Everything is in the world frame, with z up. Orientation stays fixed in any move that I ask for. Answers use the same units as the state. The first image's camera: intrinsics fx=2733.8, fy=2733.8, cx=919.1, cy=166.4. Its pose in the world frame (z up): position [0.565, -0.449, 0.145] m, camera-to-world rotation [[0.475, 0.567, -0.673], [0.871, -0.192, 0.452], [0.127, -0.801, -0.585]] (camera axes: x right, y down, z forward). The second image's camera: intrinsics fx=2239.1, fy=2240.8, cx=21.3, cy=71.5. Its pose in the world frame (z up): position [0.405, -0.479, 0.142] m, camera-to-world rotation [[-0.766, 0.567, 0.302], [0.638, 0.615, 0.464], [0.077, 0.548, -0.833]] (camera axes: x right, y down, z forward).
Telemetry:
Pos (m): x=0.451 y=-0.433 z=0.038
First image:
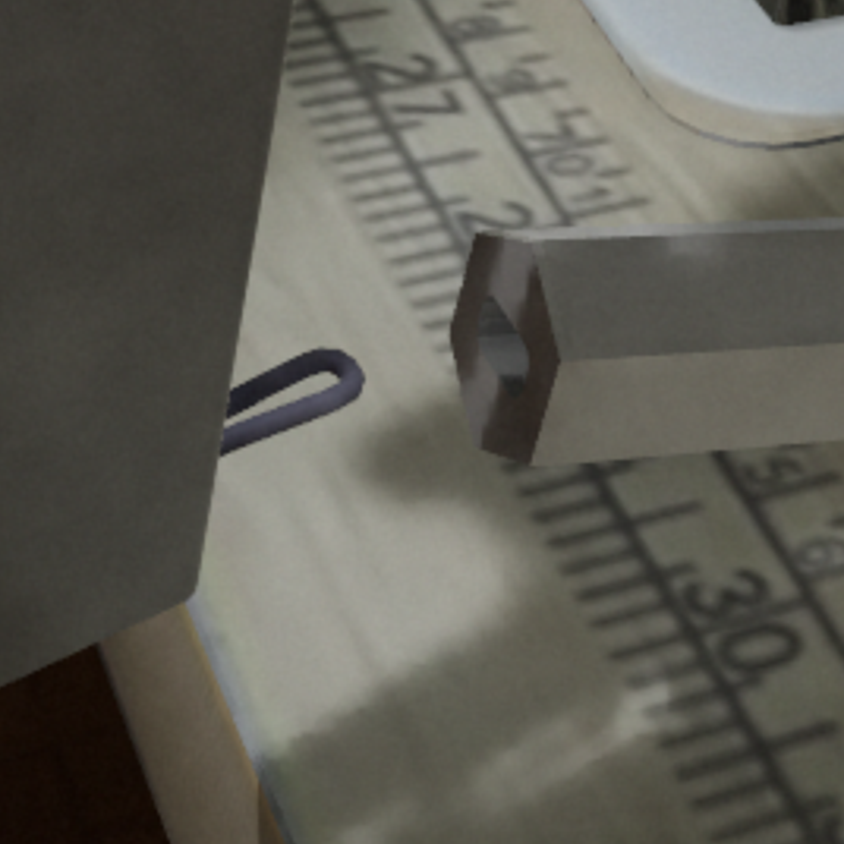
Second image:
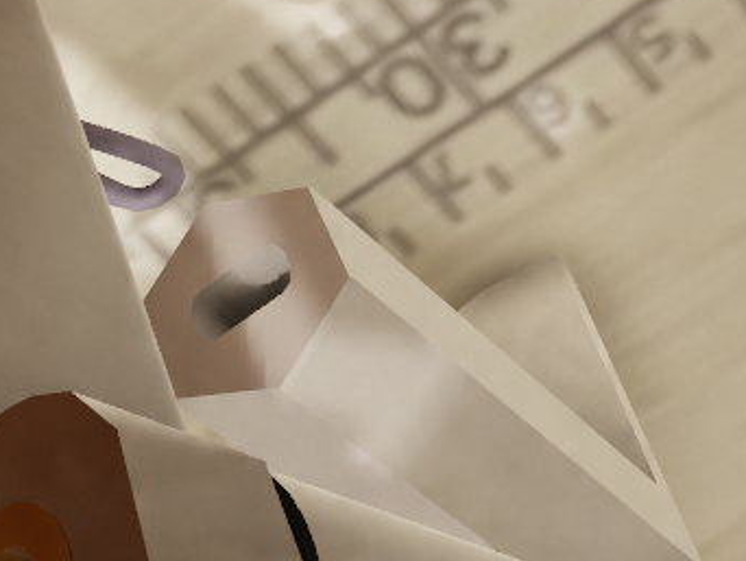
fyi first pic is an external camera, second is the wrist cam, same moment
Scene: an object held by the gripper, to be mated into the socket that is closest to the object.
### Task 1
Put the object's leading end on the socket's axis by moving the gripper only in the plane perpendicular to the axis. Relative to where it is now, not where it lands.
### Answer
x=0.002 y=0.000 z=0.002
